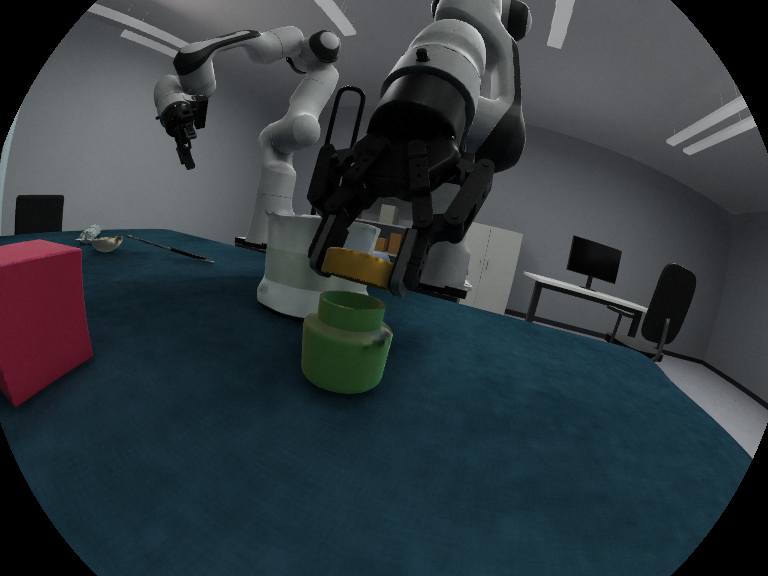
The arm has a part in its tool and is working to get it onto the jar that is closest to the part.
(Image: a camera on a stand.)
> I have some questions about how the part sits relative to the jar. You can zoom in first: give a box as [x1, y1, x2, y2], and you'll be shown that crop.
[270, 200, 420, 350]
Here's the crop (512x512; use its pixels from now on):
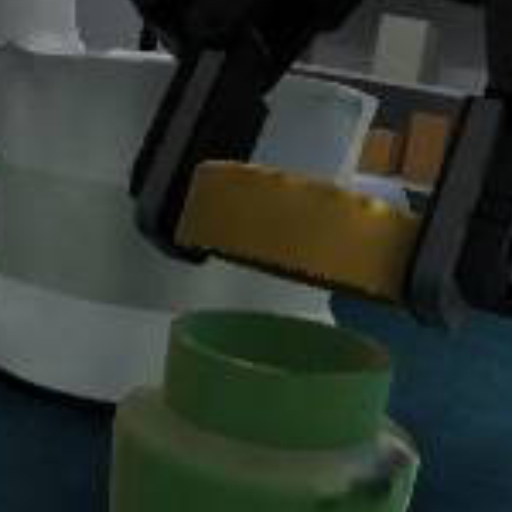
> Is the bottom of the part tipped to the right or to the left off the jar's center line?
left
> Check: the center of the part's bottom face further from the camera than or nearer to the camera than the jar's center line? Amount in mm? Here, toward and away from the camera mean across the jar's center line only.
Hard to tell from this view: somewhere between 2.0 mm nearer and 9.0 mm further. I'd look again from closer, or from another side.
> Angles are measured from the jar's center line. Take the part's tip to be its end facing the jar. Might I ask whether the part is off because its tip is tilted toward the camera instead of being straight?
Yes
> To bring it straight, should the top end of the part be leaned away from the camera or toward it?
Lean it 14 degrees toward the camera.
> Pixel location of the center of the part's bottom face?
x=297, y=277
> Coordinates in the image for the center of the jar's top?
x=282, y=340
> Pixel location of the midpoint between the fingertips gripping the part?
x=299, y=255
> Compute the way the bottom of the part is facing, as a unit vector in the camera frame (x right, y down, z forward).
[-0.26, 0.96, -0.05]
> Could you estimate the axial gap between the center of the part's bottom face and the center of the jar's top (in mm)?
12.1
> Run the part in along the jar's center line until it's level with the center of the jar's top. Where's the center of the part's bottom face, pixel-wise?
x=287, y=340
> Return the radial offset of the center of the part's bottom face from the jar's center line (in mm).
0.9
